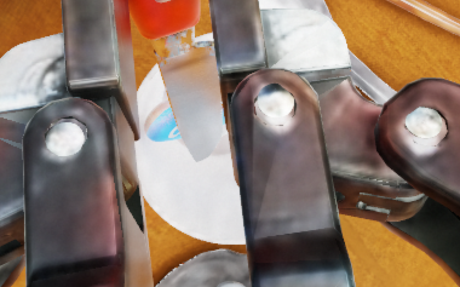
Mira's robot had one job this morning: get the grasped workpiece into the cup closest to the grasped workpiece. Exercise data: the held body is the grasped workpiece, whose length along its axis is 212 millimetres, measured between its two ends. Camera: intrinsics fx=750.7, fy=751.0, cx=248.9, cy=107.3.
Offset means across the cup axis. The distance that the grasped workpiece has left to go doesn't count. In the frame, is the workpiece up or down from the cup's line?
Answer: It's down from the line in the frame.
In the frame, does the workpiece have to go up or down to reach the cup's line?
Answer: It has to go up in the frame.
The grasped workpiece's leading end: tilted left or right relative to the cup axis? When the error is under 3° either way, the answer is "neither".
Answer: Right
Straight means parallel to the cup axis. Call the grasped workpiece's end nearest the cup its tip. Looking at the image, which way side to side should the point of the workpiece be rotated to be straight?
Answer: Left
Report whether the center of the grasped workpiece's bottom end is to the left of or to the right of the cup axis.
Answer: Left
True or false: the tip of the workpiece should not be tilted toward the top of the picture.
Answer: False
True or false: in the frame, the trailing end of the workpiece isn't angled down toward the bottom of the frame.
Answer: True
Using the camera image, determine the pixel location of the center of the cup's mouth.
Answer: (236, 138)
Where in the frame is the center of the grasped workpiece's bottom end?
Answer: (201, 159)
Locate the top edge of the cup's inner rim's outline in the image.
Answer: (235, 35)
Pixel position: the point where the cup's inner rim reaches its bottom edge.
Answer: (236, 239)
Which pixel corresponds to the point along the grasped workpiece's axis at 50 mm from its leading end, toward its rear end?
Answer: (191, 122)
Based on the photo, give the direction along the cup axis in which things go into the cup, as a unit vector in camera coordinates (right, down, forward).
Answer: [-0.09, -0.10, 0.99]
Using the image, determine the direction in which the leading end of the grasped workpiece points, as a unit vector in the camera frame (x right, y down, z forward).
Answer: [0.00, 0.29, 0.96]
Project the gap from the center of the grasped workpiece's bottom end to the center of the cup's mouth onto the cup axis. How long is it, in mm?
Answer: Hard to tell from nearly end-on: roughly 17 to 49 mm. A side view would settle it.
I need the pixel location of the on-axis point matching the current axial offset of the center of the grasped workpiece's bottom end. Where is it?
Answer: (242, 152)
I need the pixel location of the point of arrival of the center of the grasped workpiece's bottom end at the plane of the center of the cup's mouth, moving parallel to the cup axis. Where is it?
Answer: (199, 145)
